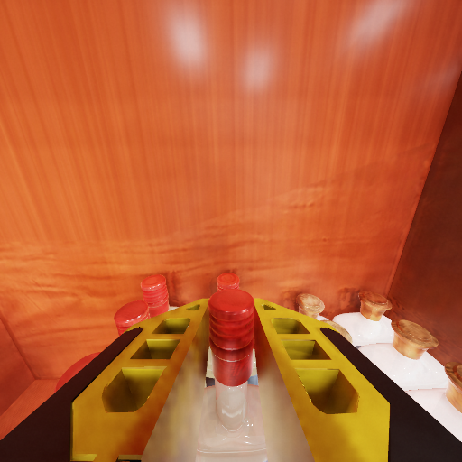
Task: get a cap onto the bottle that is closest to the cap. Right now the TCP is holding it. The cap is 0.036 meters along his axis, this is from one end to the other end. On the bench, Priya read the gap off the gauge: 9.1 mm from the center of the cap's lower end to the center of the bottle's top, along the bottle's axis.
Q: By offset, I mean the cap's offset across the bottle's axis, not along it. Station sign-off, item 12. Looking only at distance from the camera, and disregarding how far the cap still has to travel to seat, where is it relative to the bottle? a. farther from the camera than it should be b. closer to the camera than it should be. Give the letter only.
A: b
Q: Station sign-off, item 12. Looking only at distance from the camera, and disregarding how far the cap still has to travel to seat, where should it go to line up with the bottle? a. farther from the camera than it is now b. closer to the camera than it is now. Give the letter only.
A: a
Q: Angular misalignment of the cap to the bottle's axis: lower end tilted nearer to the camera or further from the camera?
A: nearer
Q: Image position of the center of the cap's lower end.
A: x=232, y=365
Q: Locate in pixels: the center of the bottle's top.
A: x=230, y=370
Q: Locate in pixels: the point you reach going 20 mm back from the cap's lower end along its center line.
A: x=231, y=329
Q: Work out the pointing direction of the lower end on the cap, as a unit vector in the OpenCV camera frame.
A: [0.01, 0.99, 0.12]
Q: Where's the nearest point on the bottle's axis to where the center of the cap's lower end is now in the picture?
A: x=230, y=358
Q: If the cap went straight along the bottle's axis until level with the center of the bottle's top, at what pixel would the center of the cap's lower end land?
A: x=232, y=378
